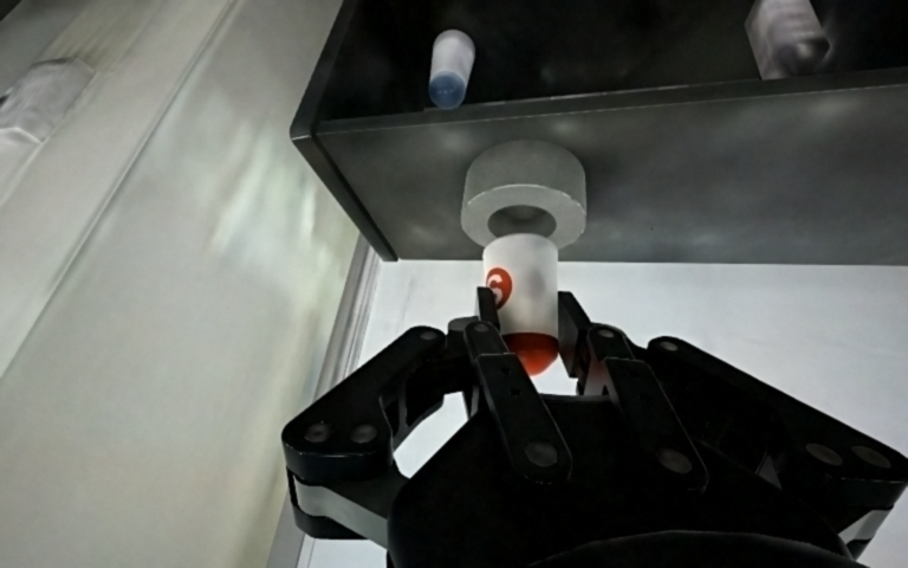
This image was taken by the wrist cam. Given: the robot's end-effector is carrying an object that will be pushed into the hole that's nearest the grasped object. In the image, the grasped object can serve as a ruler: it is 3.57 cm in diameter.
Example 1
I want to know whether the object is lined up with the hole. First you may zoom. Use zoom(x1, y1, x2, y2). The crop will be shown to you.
zoom(360, 50, 670, 360)
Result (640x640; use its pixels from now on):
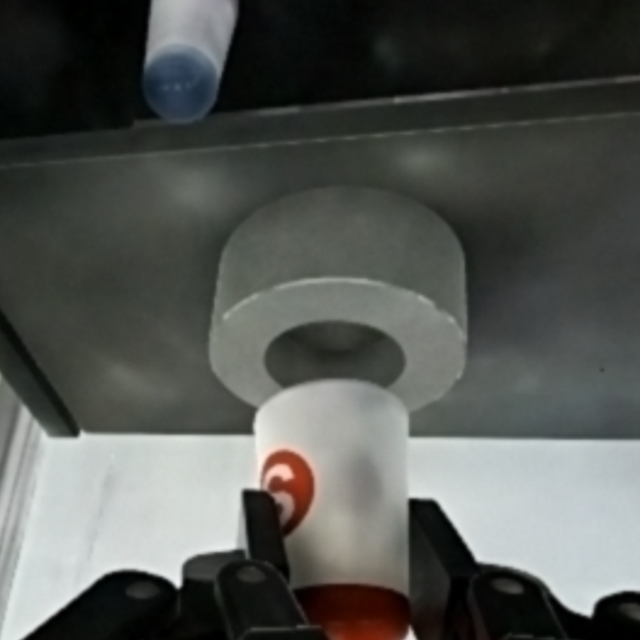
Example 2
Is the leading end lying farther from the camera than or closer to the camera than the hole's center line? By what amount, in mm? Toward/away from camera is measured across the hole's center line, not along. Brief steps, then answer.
Leading end at (329, 416), hole at (333, 363)
Gap along the axis ≈ 22.0 mm
Pushed straight in, it lands at (333, 339)
Its miss has a component of 23.9 px closer to the camera
Scale that way ≈ 2.27 px/mm
Offset = 23.9 / 2.27 = 10.5 mm
Answer: Closer, 10.5 mm
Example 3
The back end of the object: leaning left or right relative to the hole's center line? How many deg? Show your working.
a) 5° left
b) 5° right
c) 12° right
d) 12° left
Leading end at (329, 416)
50 mm back along its center line: (339, 624)
If it were straight, that would be at (317, 623)
The difference has a component of 22.2 px right
At about 4.85 px/mm, that's 22.2 / 4.85 = 4.6 mm
Its back end leans asin(4.6 / 50) = 5° that way, so its leading end points left
Answer: b
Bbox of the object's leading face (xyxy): [254, 374, 406, 451]
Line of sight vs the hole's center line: 56°
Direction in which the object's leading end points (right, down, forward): [0.03, -0.90, 0.43]
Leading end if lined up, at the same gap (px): (329, 437)
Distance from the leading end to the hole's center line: 10.5 mm
